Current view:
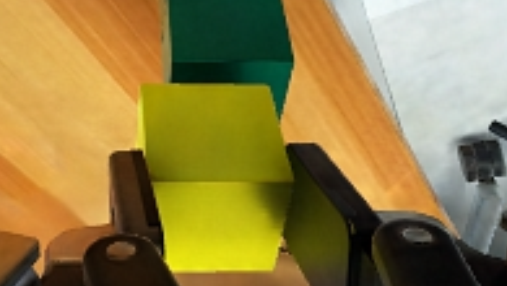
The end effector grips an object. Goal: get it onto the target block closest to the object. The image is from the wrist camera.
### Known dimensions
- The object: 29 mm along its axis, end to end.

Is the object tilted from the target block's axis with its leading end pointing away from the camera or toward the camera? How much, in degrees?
9 degrees away
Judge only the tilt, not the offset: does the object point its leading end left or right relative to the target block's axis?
Left
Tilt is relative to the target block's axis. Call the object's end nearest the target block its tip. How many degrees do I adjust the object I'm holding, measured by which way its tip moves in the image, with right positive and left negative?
3°
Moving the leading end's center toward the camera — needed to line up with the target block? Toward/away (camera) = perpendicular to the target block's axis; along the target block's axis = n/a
No
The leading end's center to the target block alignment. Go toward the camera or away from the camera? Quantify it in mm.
4 mm away
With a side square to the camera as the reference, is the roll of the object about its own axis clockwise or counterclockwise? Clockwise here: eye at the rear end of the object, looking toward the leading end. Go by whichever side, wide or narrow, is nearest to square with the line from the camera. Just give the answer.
Clockwise
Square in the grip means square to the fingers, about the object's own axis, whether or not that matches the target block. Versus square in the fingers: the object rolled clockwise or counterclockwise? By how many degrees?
1 degree clockwise
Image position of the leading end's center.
(199, 129)
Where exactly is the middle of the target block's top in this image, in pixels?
(227, 100)
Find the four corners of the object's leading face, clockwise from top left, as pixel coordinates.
(140, 82), (269, 83), (252, 172), (134, 171)
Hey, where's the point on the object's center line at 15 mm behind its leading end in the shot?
(206, 177)
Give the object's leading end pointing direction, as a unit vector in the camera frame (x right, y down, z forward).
[-0.03, -0.60, 0.80]
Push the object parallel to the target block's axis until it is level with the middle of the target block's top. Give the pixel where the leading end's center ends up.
(196, 93)
